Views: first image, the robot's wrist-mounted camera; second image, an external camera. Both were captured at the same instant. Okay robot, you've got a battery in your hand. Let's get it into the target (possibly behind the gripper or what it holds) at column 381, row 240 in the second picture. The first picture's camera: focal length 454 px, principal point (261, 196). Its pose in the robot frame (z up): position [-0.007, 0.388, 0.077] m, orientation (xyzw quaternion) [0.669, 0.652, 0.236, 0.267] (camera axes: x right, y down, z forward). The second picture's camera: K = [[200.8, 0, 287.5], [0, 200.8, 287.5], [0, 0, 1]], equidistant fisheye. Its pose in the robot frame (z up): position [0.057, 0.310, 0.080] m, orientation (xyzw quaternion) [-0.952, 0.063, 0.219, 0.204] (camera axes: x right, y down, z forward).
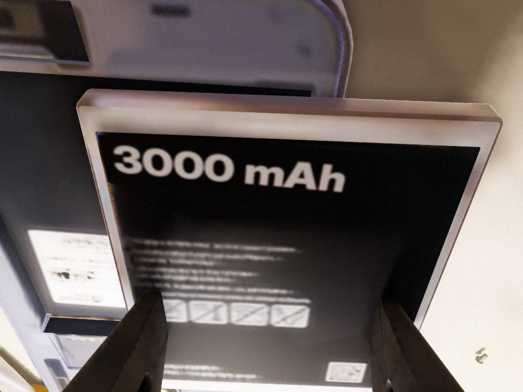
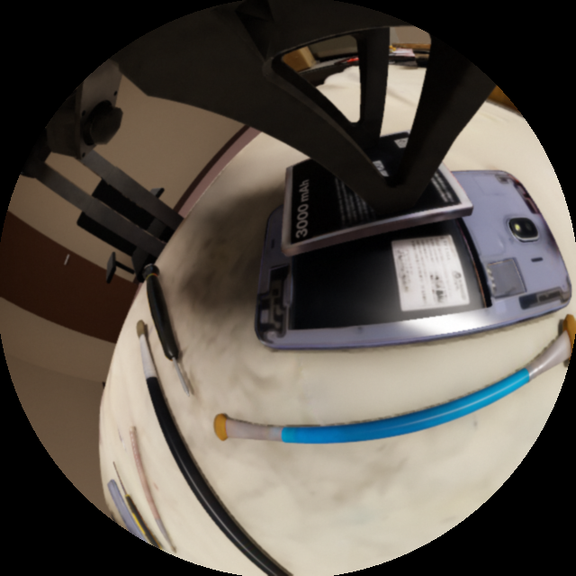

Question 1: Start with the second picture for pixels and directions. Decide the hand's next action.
Tilt the battery's tail end 4° right, pivoting on its leading end. Move the battery 3.4 mm right and 29.3 mm to the near side. Then push it straight in.
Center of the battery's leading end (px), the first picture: (276, 271)
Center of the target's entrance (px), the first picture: (142, 243)
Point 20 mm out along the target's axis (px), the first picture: (117, 322)
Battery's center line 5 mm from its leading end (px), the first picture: (276, 290)
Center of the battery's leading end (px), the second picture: (363, 182)
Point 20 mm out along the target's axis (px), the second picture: (377, 206)
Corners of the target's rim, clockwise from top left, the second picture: (294, 205), (439, 177), (493, 307), (288, 330)
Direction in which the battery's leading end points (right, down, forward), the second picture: [0.50, 0.35, 0.79]
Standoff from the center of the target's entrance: 7.0 mm
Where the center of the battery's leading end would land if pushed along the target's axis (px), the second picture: (365, 192)
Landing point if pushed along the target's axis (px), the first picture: (276, 246)

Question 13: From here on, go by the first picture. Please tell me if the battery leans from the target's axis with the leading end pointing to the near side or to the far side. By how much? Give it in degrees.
4° to the far side

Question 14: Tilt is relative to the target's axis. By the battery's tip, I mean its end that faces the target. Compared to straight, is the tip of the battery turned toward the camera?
No
